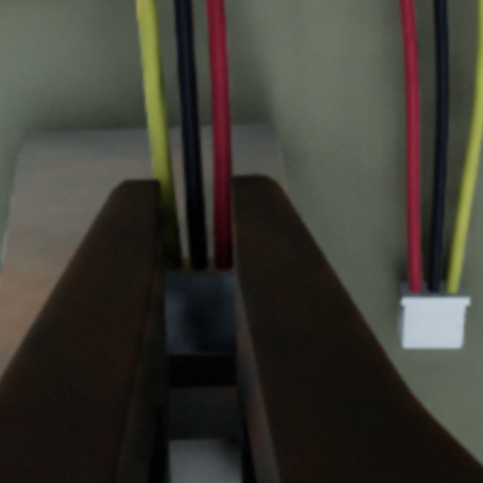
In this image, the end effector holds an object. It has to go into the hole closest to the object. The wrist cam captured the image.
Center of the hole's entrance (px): (203, 367)
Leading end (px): (201, 345)
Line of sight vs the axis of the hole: 54°
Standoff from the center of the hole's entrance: 3.2 mm
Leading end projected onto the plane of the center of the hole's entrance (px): (203, 383)

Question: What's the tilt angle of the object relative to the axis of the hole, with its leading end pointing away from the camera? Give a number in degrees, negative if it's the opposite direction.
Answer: -3

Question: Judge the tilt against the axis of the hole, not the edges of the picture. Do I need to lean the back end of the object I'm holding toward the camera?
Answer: Yes.

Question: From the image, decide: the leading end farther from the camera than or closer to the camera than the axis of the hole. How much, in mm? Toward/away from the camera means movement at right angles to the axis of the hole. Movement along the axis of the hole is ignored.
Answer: 1.9 mm closer

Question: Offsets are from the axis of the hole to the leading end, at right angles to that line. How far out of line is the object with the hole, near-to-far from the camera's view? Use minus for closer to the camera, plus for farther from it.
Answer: -1.9 mm

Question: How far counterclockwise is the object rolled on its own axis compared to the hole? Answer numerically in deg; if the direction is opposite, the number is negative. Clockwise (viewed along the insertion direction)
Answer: -4

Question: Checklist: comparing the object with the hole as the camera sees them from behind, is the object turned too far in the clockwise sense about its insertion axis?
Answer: Yes
